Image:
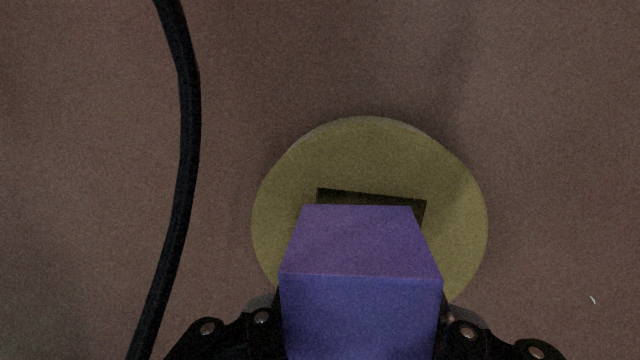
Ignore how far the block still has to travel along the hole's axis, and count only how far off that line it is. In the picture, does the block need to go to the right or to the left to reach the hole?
It needs to go to the right.

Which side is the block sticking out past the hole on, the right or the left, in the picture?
left

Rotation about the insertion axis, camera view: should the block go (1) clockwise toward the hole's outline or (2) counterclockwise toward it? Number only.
1

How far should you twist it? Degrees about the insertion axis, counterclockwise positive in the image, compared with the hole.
-6.5
